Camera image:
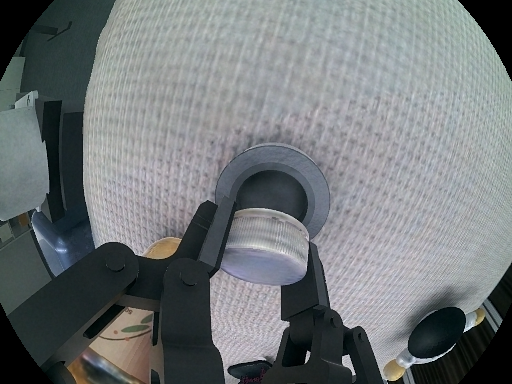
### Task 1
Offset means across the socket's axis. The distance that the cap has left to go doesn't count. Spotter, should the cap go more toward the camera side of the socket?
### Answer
Yes
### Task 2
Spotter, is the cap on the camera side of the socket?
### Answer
No
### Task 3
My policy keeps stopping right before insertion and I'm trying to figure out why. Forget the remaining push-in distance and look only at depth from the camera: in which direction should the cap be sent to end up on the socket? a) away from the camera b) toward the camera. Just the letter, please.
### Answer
b
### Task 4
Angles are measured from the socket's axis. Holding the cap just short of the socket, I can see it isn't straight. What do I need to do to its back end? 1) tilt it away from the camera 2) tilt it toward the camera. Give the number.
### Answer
2
